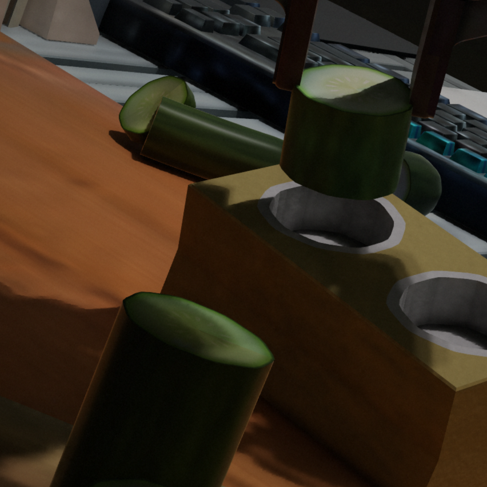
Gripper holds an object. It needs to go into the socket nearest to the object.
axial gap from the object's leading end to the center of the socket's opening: 1.40 cm
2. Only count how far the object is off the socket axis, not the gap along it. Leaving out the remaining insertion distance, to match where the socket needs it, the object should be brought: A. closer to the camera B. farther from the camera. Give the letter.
B
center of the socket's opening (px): [332, 214]
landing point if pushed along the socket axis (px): [330, 219]
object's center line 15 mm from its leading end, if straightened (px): [351, 118]
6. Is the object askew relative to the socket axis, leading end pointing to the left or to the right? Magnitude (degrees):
1° right
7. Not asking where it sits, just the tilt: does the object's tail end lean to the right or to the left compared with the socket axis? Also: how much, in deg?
1° left
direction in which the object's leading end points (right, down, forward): [-0.15, 0.88, 0.45]
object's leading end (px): [340, 171]
